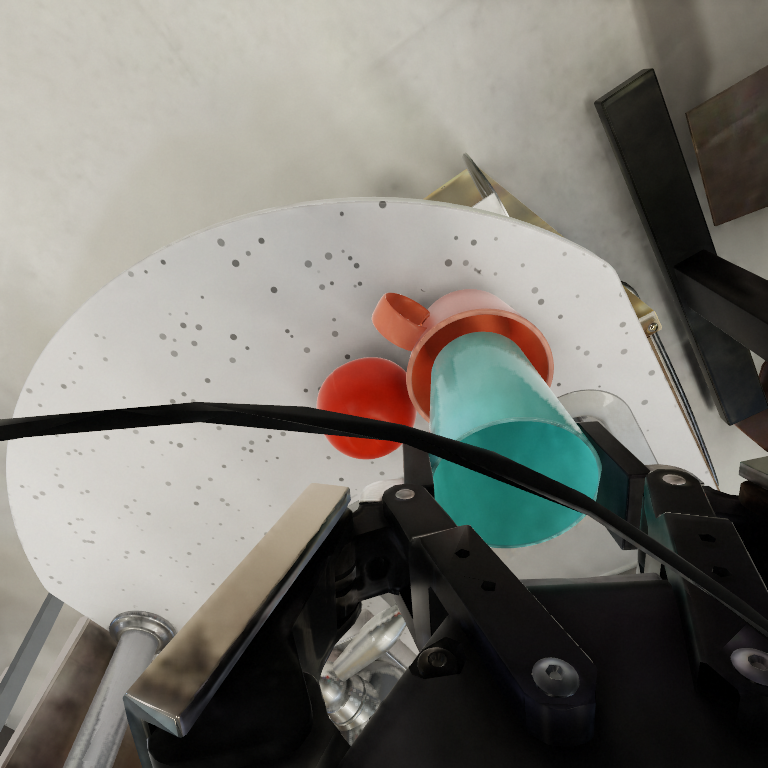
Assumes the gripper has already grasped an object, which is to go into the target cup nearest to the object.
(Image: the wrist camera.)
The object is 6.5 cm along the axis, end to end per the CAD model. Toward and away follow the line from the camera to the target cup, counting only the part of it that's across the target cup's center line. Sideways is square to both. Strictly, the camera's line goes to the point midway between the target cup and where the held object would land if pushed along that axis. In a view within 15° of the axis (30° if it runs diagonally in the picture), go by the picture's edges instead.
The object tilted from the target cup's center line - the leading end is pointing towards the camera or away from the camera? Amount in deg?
towards, 1°

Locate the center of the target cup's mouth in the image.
(479, 378)

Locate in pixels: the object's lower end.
(478, 373)

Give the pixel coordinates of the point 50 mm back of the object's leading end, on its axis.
(502, 454)

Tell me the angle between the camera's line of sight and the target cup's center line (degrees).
31°

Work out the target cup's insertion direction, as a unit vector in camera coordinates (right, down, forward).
[0.00, -0.51, 0.86]

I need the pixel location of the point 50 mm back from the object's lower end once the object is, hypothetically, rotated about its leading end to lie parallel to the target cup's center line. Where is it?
(503, 453)

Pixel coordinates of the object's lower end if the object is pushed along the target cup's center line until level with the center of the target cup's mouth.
(477, 370)

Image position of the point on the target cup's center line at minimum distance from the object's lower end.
(480, 380)
